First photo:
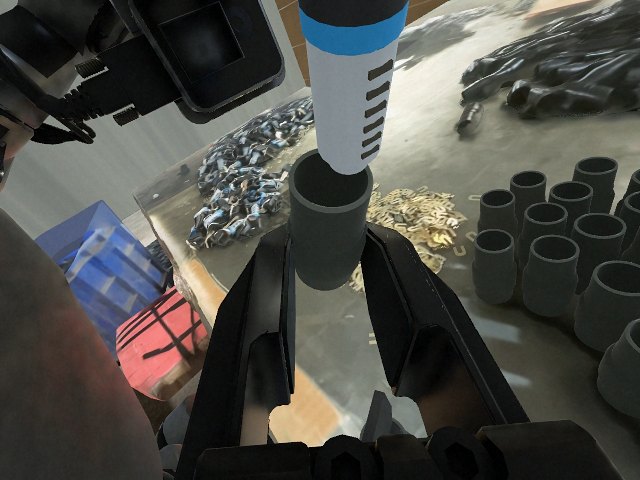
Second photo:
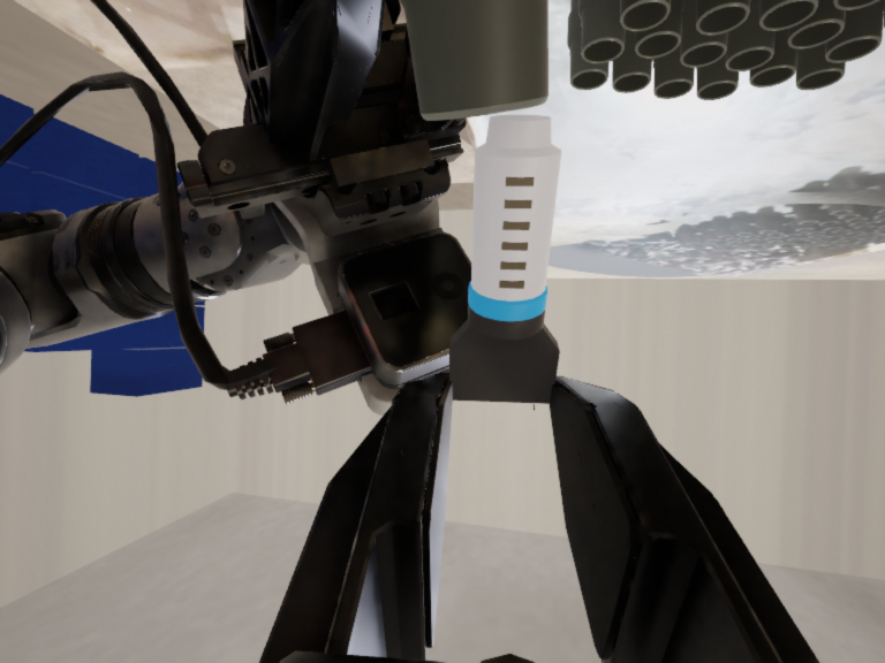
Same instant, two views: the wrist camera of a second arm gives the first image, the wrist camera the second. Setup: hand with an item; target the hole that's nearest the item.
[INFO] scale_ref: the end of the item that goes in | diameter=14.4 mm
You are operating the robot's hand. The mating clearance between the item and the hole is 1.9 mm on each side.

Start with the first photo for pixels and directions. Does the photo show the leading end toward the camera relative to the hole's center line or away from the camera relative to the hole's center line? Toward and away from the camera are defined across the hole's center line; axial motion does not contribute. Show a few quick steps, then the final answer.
The first photo: leading end at (348, 158), hole at (331, 175)
The second photo: leading end at (520, 117), hole at (483, 110)
Let g be the gap along the axis, d the offset away from the first photo's camera, and s the offset to the right in the first photo
s ≈ 3.7 mm
In the first photo it looks 4.5 mm out along the axis: 0.68 g + 0.73 d - 0.03 s = 4.5
In the second photo it looks 1.8 mm out along the axis: 1.0 g + 0.04 d - 0.04 s = 1.8
Solving: g = 1.8 mm, d = 4.7 mm
=> away
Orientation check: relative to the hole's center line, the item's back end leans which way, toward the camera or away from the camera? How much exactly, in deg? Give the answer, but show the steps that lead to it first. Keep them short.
If it were straight, the item would be seen about 46° from end-on
It's seen about 40° from end-on
Its back end leans 46 - 40 = 6° toward the camera, so its leading end points away from the camera
=> 6° toward
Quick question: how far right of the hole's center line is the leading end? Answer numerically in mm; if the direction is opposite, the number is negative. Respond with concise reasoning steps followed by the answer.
Leading end at (348, 158), hole at (331, 175)
Gap along the axis ≈ 1.8 mm
Pushed straight in, it lands at (347, 163)
Its miss has a component of 15.0 px right
Scale that way ≈ 4.05 px/mm
Offset = 15.0 / 4.05 = 3.7 mm
=> +3.7
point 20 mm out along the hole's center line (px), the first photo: (337, 100)
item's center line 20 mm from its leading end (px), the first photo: (350, 84)
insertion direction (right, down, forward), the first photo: [-0.03, 0.50, 0.86]
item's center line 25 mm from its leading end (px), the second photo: (509, 260)
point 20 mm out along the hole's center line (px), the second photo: (493, 228)
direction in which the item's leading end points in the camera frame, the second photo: [-0.01, -0.86, -0.51]
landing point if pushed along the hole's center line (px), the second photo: (519, 105)
